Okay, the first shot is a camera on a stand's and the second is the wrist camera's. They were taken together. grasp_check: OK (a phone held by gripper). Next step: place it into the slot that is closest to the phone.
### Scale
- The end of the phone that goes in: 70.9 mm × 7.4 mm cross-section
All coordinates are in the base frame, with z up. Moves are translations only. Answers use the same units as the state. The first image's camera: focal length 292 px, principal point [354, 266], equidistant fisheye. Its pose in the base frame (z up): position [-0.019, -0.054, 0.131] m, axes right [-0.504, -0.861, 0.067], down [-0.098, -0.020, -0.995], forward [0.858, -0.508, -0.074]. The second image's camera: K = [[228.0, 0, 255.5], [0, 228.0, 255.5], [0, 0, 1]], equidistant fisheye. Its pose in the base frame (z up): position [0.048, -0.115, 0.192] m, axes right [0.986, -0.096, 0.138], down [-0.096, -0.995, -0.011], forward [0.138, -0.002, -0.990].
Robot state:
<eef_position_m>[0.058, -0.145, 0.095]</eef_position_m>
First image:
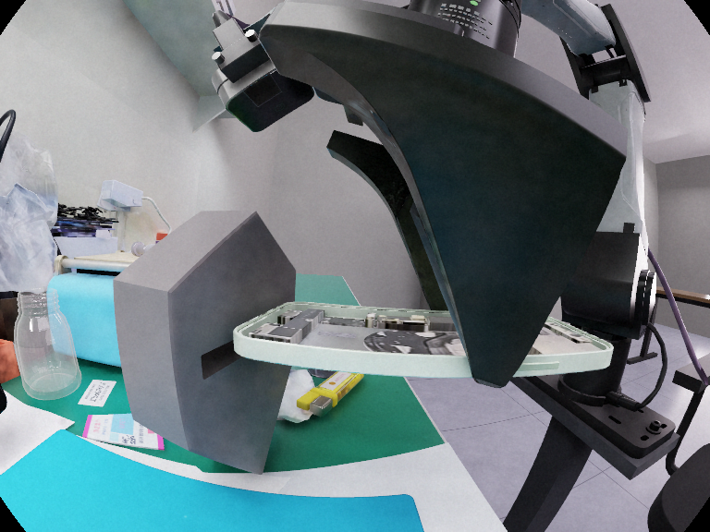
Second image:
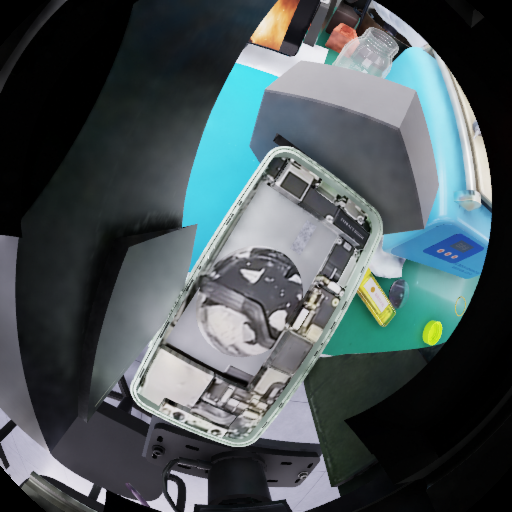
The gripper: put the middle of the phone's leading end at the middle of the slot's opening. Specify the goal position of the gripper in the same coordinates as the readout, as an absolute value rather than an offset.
[0.058, -0.140, 0.086]
